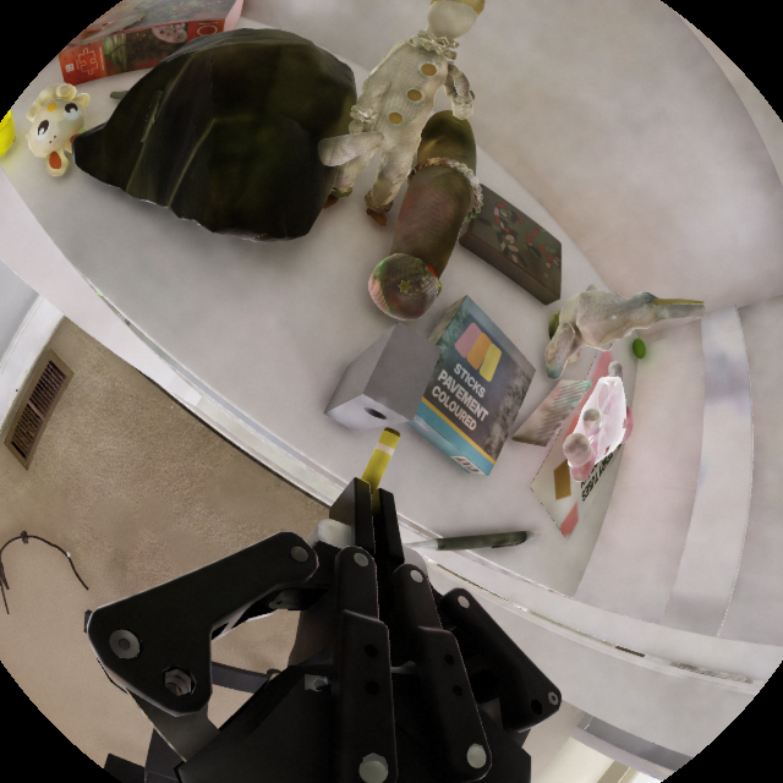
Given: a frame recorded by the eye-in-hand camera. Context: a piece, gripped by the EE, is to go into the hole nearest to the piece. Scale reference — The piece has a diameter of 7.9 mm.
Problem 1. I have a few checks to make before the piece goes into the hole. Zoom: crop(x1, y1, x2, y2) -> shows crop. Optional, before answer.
crop(330, 390, 460, 520)
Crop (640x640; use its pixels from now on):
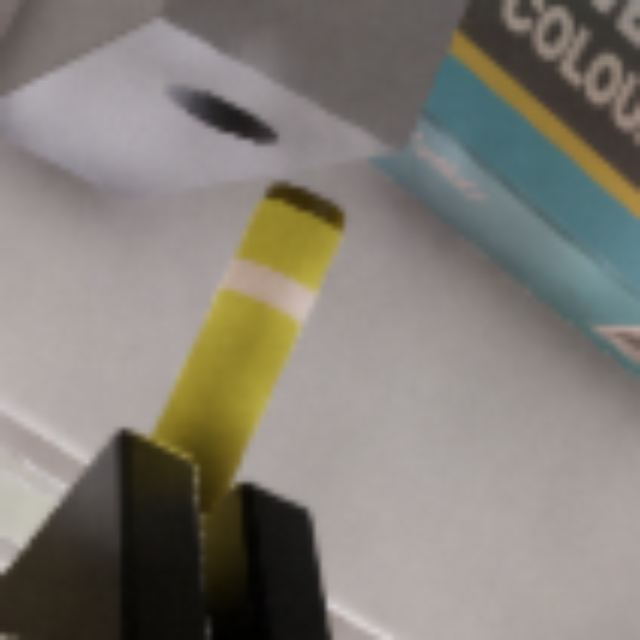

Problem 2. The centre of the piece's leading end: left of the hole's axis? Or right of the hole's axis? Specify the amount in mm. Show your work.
Leading end at (309, 199), hole at (221, 115)
Gap along the axis ≈ 4.5 mm
Pushed straight in, it lands at (329, 153)
Its miss has a component of 114.6 px right
Scale that way ≈ 11.25 px/mm
Offset = 114.6 / 11.25 = 10.2 mm
Final answer: 10.2 mm right

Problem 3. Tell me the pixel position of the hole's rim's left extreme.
(164, 89)

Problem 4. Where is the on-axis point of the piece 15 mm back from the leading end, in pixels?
(239, 355)

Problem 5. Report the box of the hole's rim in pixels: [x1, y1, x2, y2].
[165, 85, 278, 144]

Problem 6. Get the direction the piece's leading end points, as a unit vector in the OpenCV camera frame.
[0.40, -0.86, 0.31]

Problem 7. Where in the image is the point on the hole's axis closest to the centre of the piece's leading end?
(200, 159)

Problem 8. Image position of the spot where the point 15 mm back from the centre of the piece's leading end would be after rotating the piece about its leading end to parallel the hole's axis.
(240, 355)

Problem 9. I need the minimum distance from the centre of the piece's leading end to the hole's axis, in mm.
10.8
